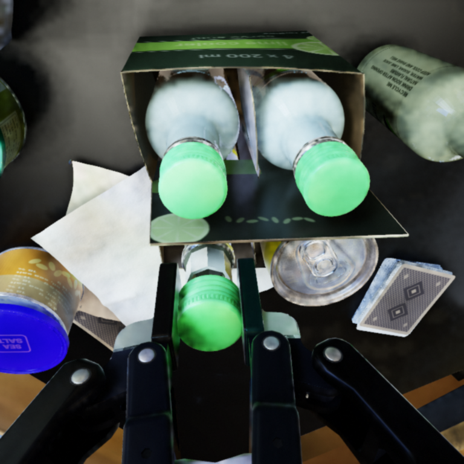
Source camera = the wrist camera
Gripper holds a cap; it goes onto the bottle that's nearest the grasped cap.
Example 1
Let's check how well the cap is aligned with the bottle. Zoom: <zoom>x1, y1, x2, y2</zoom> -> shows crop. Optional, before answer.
<zoom>140, 210, 280, 350</zoom>
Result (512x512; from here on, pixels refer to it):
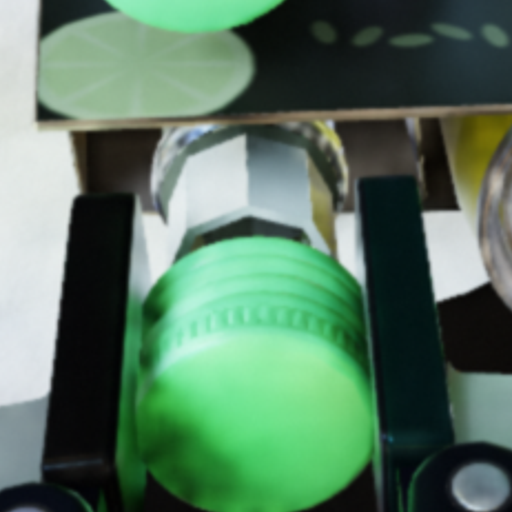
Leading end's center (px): (256, 324)
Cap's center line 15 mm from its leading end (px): (258, 418)
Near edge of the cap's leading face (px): (252, 228)
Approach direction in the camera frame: [-0.07, -0.56, 0.83]
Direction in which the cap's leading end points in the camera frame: [-0.06, -0.48, 0.88]
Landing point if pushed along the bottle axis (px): (253, 245)

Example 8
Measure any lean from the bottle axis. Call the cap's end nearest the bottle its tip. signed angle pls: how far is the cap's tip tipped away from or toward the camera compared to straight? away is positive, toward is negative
+5°

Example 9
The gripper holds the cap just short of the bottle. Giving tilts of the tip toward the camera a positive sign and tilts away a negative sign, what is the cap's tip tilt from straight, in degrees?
-5°

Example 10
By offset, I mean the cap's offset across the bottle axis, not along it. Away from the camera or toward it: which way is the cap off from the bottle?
toward

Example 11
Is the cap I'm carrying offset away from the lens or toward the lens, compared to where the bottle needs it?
It's offset toward the lens.
